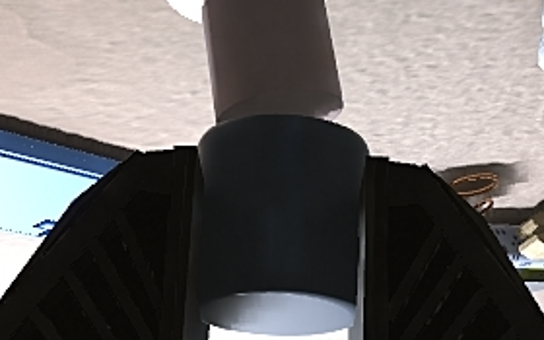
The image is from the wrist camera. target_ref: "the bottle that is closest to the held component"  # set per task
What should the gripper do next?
Tilt the held component's tail end 12 degrees right, pivoting on its leading end. Shift the held component 1 mm away from the camera. Then slide it straight on.
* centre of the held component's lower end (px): (284, 143)
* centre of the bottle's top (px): (280, 115)
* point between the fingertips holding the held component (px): (281, 200)
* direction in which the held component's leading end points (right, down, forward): [0.03, -0.85, 0.53]
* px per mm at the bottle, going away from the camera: 4.3
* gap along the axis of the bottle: 3 mm
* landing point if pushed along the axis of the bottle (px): (279, 113)
